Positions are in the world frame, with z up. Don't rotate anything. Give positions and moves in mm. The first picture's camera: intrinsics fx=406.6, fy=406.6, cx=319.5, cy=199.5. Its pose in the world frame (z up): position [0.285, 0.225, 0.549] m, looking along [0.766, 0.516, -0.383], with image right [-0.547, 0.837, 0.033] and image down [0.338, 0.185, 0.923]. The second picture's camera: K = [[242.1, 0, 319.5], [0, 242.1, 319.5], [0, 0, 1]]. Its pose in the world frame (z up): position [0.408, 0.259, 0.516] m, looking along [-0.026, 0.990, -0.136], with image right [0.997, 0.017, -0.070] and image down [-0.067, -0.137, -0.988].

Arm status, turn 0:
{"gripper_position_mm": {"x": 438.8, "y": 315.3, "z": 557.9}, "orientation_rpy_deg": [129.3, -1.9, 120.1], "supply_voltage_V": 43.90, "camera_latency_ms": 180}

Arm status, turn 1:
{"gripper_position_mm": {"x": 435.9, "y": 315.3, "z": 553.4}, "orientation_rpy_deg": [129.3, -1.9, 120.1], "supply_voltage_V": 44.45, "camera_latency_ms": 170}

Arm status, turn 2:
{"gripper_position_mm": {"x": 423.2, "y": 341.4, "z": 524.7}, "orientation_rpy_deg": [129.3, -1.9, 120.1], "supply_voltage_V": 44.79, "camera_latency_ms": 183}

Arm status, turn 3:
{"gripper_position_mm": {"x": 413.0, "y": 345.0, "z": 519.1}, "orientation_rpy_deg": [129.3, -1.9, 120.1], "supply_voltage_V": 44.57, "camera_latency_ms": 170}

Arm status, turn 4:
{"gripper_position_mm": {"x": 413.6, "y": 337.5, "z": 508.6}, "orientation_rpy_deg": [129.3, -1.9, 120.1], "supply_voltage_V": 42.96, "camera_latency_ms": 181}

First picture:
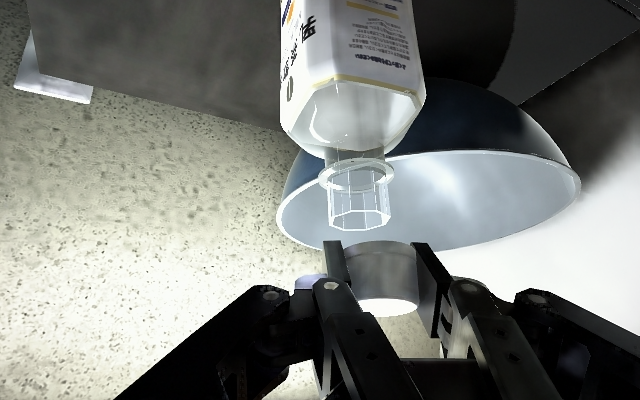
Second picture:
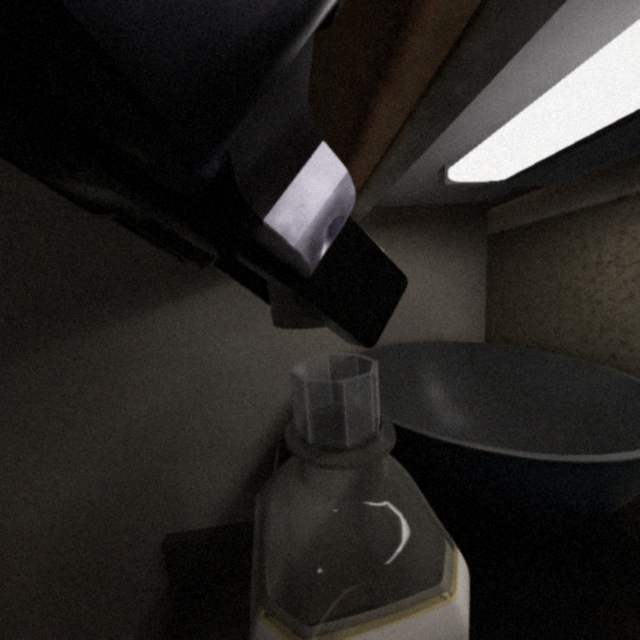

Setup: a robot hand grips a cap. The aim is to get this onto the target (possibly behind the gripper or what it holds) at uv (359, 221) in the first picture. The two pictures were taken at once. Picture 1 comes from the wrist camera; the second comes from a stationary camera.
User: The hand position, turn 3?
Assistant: {"x": 413.0, "y": 345.0, "z": 519.1}

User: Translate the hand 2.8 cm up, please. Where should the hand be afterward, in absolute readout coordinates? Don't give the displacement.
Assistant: {"x": 413.6, "y": 337.5, "z": 536.6}
